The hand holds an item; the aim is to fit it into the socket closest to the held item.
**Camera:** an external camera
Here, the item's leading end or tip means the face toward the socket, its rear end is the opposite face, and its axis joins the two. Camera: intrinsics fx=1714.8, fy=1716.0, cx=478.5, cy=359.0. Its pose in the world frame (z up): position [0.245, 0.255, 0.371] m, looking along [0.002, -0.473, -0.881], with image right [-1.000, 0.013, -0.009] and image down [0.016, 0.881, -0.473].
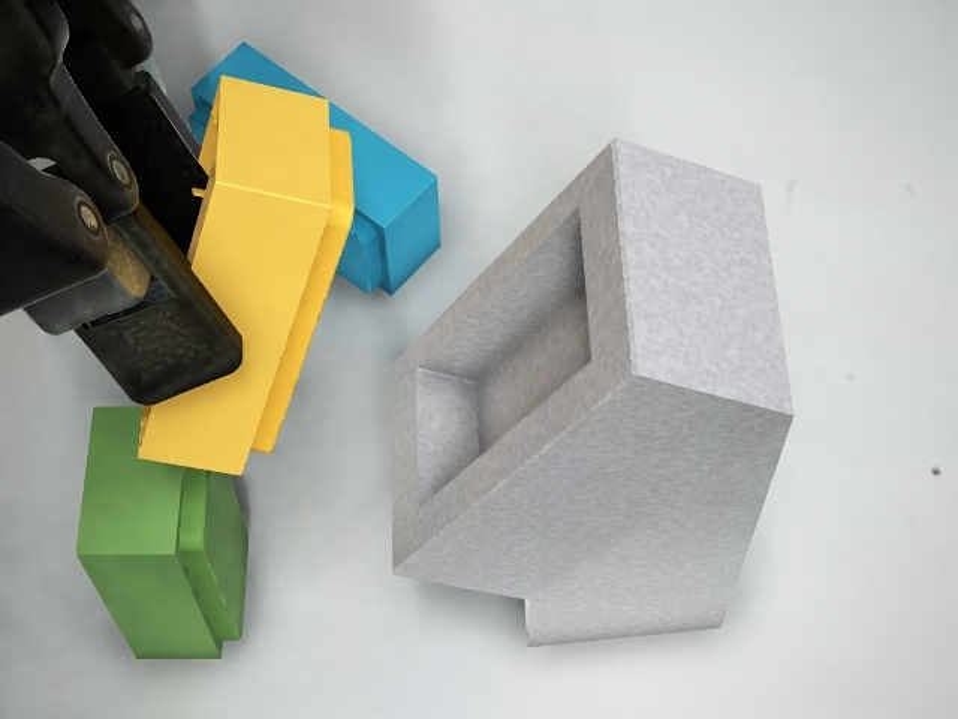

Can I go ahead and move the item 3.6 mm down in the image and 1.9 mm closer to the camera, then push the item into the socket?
Not yet. Swing the item's rear end 3° up in the image and 10° closer to the camera, pivoting on its leading end. Twist it 17° clockwise, as seen from its rear end. Then make that move, and guide it straight in.
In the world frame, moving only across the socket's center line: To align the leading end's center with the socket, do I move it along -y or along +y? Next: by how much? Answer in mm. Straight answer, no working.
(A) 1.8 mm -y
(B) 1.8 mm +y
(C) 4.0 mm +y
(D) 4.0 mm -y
C
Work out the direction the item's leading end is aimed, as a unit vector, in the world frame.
[-0.94, 0.05, -0.33]
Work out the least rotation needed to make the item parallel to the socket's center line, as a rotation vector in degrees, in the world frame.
[-1, -10, 2]
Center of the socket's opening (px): (494, 364)
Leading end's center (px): (309, 297)
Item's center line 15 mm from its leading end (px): (227, 281)
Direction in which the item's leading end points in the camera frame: [0.95, 0.18, 0.27]
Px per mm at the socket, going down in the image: 5.3
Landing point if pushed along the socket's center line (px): (495, 345)
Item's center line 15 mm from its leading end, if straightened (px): (231, 277)
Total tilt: 10°
